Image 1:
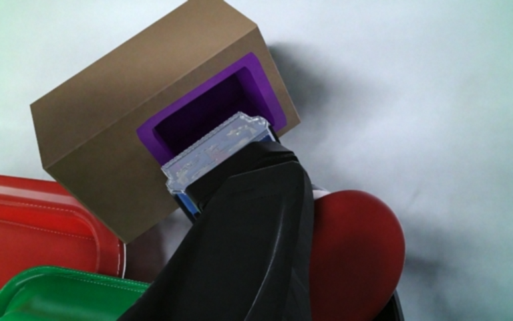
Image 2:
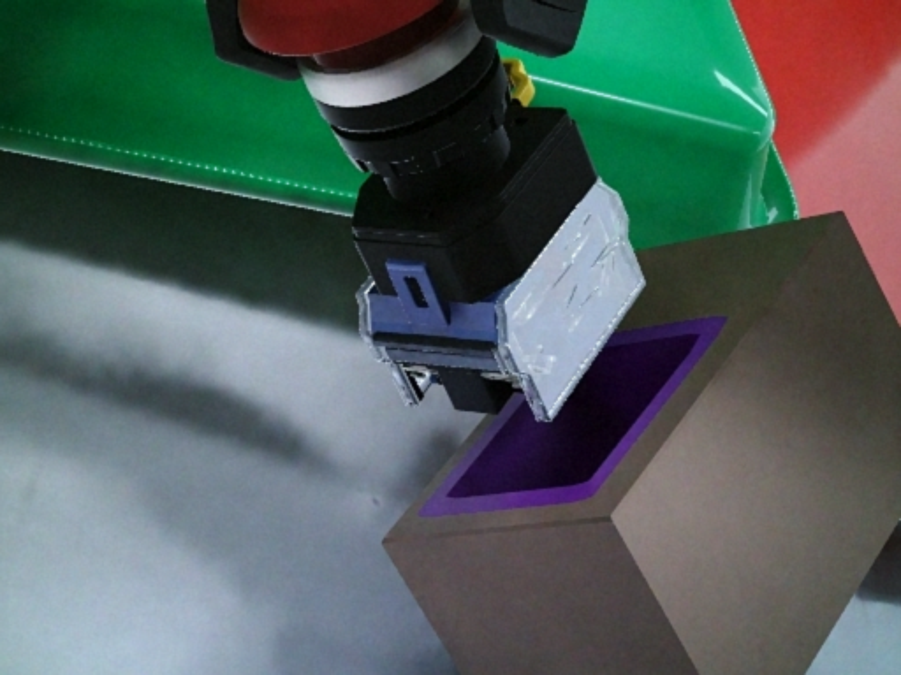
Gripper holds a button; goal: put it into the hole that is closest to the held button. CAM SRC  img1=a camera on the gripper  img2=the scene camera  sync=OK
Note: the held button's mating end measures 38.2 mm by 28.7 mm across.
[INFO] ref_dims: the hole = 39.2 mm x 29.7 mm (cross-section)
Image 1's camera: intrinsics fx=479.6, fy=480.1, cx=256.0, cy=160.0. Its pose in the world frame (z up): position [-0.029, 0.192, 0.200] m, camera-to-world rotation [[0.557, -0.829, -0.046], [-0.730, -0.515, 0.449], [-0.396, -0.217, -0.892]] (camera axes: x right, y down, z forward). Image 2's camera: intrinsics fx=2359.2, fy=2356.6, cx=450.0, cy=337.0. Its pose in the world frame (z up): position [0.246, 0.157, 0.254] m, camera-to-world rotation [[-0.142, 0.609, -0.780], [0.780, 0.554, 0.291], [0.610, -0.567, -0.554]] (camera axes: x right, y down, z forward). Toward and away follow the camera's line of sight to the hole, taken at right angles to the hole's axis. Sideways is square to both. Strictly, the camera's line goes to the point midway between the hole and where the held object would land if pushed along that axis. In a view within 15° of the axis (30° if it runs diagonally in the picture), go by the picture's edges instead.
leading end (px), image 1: [220, 169]
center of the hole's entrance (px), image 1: [217, 126]
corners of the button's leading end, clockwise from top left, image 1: [160, 167], [239, 110], [274, 170], [202, 225]
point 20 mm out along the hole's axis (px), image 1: [240, 155]
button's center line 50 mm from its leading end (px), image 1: [290, 231]
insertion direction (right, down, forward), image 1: [-0.44, -0.52, 0.73]
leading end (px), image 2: [526, 345]
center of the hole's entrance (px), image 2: [574, 414]
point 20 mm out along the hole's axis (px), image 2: [515, 309]
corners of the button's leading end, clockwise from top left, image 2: [505, 274], [648, 283], [550, 423], [404, 407]
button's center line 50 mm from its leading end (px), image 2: [412, 88]
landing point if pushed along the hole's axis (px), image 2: [553, 392]
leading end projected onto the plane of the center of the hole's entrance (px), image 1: [210, 155]
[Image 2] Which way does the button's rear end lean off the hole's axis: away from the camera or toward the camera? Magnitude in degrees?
toward, 13°
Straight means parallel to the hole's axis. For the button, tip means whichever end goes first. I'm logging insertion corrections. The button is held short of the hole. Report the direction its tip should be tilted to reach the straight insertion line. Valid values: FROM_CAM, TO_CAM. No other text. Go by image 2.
TO_CAM
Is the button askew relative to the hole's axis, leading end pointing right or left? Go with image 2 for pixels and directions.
left
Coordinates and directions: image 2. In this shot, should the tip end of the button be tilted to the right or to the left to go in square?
It should be tilted to the right.
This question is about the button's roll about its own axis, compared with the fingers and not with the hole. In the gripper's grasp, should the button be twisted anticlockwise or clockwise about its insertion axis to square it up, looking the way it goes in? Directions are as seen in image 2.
Anticlockwise
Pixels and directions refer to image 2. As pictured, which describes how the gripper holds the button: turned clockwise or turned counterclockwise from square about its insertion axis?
It's held turned clockwise from square.
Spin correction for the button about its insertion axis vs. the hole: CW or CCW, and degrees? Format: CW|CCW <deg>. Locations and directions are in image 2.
CCW 2
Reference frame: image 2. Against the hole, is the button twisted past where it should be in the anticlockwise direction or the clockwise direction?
clockwise
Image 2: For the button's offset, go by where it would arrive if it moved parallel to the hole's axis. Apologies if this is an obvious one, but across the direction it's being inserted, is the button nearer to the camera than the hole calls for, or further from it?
further
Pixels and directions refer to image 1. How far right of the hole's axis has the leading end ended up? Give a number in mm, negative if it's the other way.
-8.1
